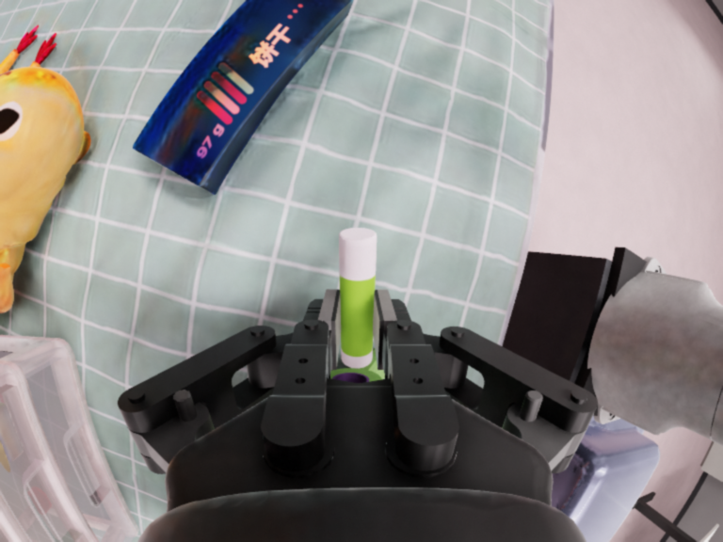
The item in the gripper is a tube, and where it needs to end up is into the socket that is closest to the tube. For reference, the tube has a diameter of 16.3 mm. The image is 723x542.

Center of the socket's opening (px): (350, 379)
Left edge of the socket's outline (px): (334, 379)
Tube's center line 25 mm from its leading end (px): (357, 320)
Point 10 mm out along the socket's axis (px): (350, 362)
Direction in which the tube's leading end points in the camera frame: [-0.01, 0.90, 0.44]
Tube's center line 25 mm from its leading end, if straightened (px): (356, 313)
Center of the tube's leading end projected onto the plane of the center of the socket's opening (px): (356, 378)
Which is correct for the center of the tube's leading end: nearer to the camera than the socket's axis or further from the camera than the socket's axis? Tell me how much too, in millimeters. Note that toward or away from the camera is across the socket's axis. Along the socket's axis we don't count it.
1.7 mm further
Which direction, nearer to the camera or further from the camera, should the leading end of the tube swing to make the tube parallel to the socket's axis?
Nearer
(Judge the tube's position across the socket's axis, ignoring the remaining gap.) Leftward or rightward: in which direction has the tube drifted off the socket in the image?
Rightward
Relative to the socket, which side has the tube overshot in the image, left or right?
Right
